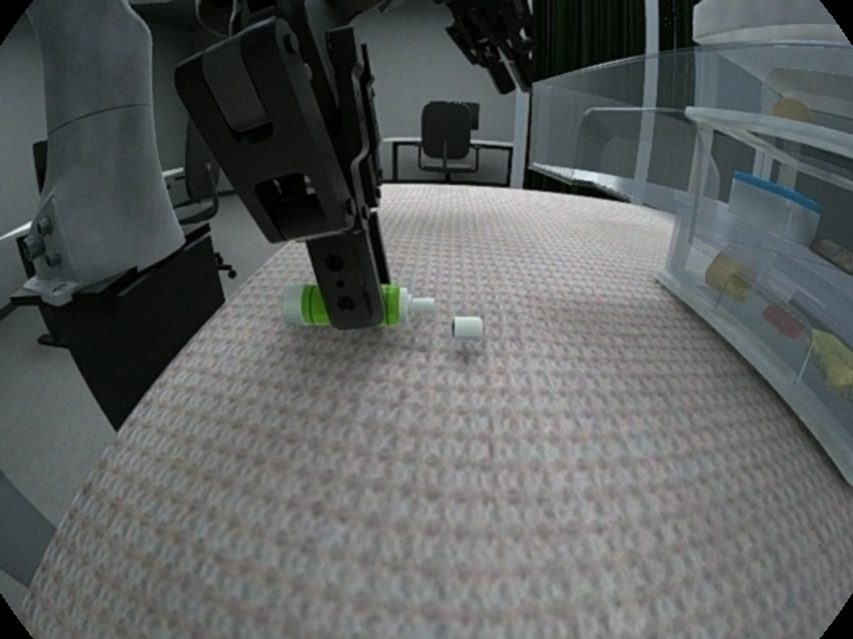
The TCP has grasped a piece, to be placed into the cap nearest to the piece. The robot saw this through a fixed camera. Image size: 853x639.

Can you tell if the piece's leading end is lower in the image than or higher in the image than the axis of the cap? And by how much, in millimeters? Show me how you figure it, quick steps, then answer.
Leading end at (433, 305), cap at (453, 328)
Gap along the axis ≈ 7.8 mm
Pushed straight in, it lands at (452, 305)
Its miss has a component of 22.3 px up in the image
Scale that way ≈ 2.41 px/mm
Offset = 22.3 / 2.41 = 9.3 mm
=> Higher, 9.3 mm
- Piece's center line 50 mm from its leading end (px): (318, 304)
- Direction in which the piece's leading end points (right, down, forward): [1.00, 0.01, 0.01]
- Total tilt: 1 degree
